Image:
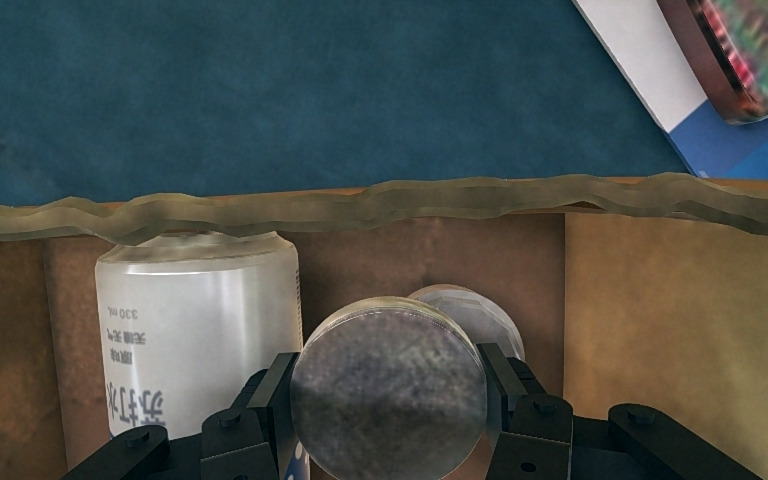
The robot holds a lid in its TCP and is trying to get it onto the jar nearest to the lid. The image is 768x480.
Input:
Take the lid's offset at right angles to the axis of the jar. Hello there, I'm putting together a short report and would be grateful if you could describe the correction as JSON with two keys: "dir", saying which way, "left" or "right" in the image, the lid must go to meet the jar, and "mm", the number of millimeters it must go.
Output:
{"dir": "right", "mm": 21.5}

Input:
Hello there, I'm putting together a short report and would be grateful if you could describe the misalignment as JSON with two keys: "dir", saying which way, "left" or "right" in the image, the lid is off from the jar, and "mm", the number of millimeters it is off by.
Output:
{"dir": "left", "mm": 21.5}

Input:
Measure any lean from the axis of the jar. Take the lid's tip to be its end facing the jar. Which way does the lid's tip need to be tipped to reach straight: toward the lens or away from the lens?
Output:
Away from the lens, by 4°.

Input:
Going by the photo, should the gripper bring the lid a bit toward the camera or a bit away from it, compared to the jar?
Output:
A bit away from the camera, 7.0 mm.

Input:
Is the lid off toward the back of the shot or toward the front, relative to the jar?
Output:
Toward the front

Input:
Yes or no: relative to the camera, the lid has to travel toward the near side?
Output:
No
